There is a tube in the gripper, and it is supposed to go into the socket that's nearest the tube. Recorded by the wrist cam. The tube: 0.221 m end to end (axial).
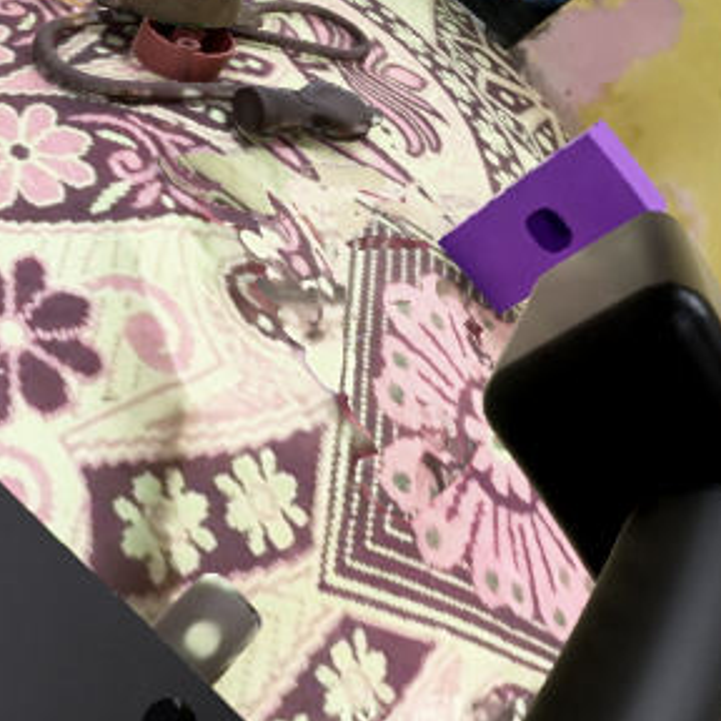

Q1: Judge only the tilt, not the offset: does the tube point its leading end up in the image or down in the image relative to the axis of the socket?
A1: Up
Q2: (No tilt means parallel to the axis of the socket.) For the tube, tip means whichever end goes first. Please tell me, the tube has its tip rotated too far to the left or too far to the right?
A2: Too far to the right.
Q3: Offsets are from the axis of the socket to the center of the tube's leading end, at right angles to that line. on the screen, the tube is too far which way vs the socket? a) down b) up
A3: a
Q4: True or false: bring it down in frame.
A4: False
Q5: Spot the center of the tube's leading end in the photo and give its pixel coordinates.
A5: (235, 598)
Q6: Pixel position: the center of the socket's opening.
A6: (548, 230)
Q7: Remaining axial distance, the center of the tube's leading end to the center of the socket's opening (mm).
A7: Unclear at this size: probably 217 to 250 mm. A closer look would help.
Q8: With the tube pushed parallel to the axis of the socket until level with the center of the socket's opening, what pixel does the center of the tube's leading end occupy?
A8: (523, 244)
